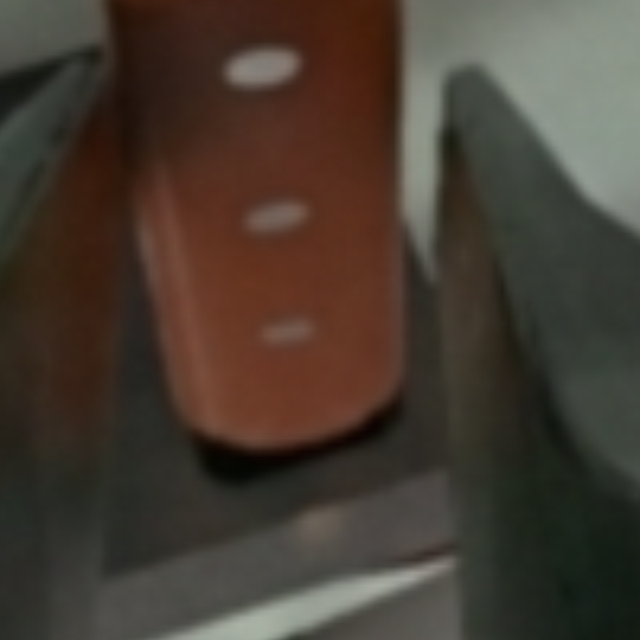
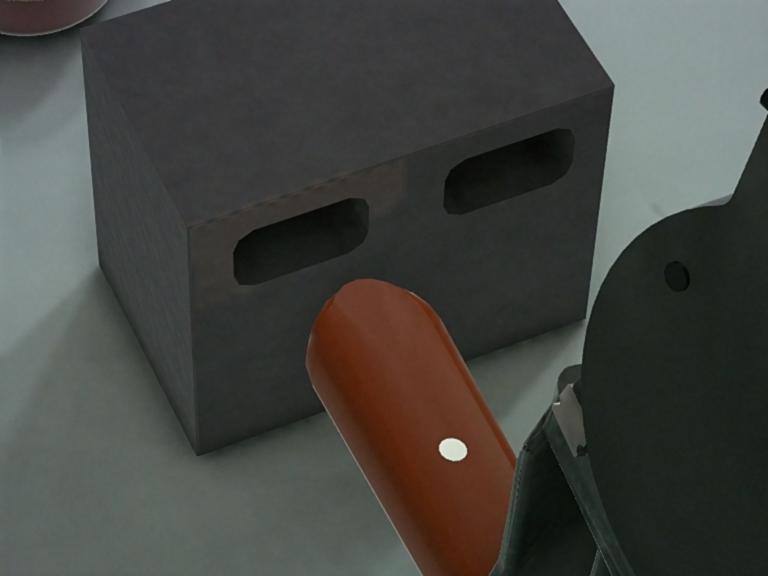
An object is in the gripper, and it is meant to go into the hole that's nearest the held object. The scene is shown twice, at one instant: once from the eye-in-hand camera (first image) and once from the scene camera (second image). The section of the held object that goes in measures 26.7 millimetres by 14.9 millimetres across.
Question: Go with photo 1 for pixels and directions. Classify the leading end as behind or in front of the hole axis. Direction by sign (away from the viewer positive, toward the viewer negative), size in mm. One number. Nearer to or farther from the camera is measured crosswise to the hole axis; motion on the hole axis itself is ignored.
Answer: -3.6
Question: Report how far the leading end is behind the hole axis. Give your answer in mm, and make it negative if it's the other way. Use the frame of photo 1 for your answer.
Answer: -3.6
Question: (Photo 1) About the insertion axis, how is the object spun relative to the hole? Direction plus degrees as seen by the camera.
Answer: CW 9°
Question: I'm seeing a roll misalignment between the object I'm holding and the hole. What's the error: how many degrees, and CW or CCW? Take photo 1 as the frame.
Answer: 9° CW
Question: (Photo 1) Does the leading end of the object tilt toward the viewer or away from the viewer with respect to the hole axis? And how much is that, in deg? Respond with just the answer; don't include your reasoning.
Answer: 1° toward
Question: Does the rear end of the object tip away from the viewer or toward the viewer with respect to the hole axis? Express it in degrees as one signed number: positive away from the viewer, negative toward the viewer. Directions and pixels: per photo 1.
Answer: 1
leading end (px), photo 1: (287, 385)
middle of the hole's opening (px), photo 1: (291, 402)
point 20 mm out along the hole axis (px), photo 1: (286, 358)
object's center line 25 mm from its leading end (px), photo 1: (280, 319)
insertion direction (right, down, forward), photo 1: [-0.02, 0.47, 0.88]
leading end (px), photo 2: (350, 305)
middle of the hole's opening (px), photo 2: (301, 241)
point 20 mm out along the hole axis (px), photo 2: (343, 315)
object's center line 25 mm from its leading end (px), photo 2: (404, 402)
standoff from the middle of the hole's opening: 20.7 mm
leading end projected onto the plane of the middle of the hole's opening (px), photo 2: (306, 228)
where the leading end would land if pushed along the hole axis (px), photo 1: (291, 429)
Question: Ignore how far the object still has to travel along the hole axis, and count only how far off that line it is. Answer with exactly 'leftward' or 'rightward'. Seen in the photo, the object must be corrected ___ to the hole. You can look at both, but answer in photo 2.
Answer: leftward
